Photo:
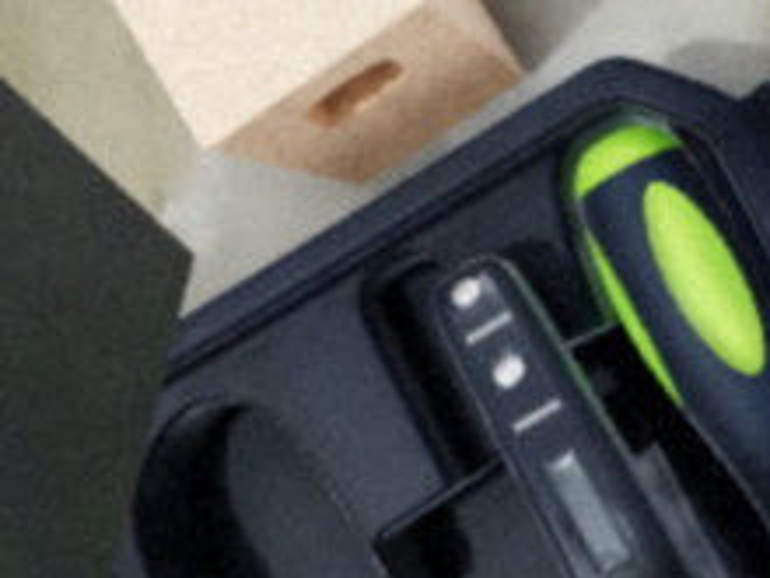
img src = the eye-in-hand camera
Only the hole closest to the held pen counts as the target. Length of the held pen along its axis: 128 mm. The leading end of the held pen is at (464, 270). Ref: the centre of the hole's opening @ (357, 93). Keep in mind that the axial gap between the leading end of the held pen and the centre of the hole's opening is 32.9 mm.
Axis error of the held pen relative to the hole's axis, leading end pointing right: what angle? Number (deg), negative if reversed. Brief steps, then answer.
Leading end at (464, 270)
50 mm back along its center line: (612, 536)
If it were straight, that would be at (622, 528)
The difference has a component of 12.3 px left
At about 6.29 px/mm, that's 12.3 / 6.29 = 2.0 mm
Its back end leans asin(2.0 / 50) = 2° that way, so its leading end points right
Answer: 2
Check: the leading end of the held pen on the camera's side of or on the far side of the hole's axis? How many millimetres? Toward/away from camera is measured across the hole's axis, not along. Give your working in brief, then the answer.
Leading end at (464, 270), hole at (357, 93)
Gap along the axis ≈ 32.9 mm
Pushed straight in, it lands at (361, 101)
Its miss has a component of 8.6 px away from the camera
Scale that way ≈ 2.34 px/mm
Offset = 8.6 / 2.34 = 3.7 mm
Answer: far side, 3.7 mm
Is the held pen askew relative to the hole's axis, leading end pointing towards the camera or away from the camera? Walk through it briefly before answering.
If it were straight, the held pen would be seen about 79° from end-on
It's seen about 71° from end-on
Its back end leans 79 - 71 = 8° towards the camera, so its leading end points away from the camera
Answer: away
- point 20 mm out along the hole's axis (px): (421, 198)
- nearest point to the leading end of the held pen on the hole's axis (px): (462, 266)
